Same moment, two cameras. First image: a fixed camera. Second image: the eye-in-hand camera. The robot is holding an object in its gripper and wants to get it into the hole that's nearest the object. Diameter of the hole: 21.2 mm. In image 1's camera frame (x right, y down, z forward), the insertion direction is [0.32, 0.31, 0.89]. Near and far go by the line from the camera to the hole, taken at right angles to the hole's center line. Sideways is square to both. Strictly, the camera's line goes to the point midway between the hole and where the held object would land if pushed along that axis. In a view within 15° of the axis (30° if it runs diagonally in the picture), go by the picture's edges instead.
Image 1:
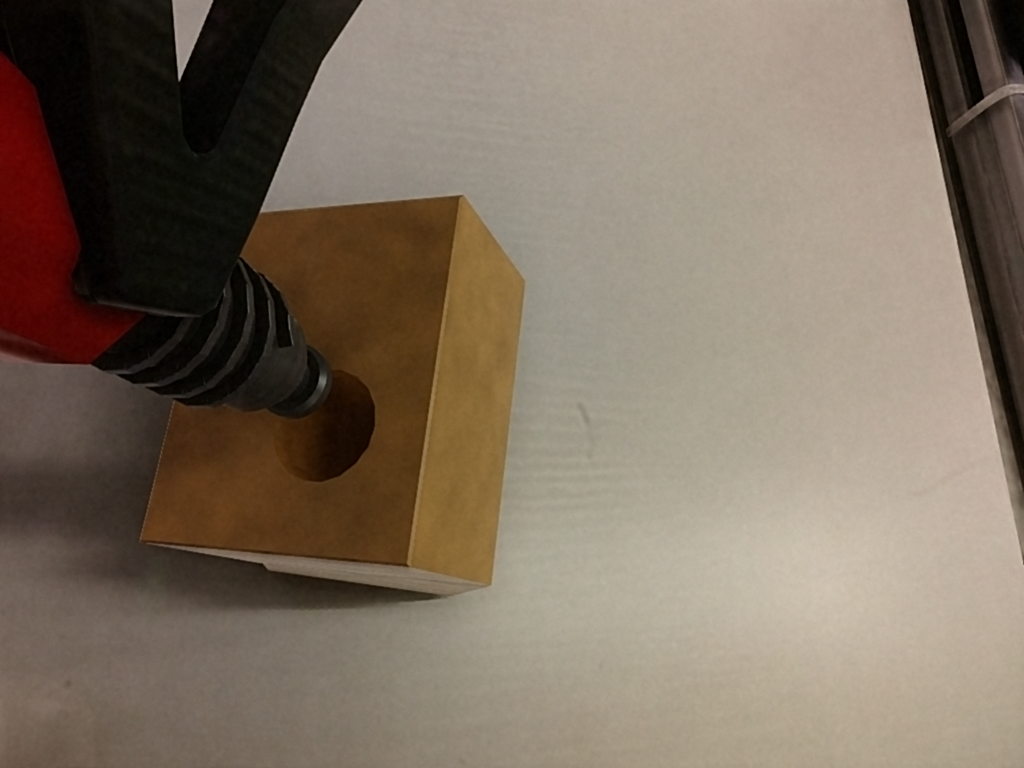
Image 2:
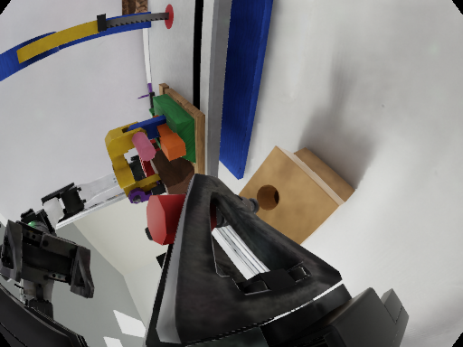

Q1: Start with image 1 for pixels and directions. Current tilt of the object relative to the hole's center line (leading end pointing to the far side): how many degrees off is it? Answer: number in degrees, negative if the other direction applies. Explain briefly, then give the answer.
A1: If it were straight, the object would be seen about 39° from end-on
It's seen about 34° from end-on
Its rear end leans 39 - 34 = 5° to the near side, so its leading end points to the far side
Answer: 5
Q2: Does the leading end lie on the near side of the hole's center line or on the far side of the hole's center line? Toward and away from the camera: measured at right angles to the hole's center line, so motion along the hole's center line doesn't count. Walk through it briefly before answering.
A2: Image 1: leading end at (300, 384), hole at (323, 424)
Image 2: leading end at (253, 205), hole at (267, 197)
Let g be the gap along the axis, d the offset away from image 1's camera, and s the offset downward in image 1
s ≈ -4.3 mm
In image 1 it looks 6.2 mm out along the axis: 0.59 g + 0.81 d + 0.02 s = 6.2
In image 2 it looks 10.7 mm out along the axis: 0.49 g - 0.82 d + 0.3 s = 10.7
Solving: g = 16.9 mm, d = -4.5 mm
Answer: Near side
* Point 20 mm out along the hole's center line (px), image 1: (255, 391)
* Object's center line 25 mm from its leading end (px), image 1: (206, 329)
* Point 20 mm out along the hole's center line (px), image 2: (254, 198)
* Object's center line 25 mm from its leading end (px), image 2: (230, 209)
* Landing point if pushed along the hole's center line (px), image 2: (264, 204)
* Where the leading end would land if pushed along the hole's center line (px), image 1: (353, 413)
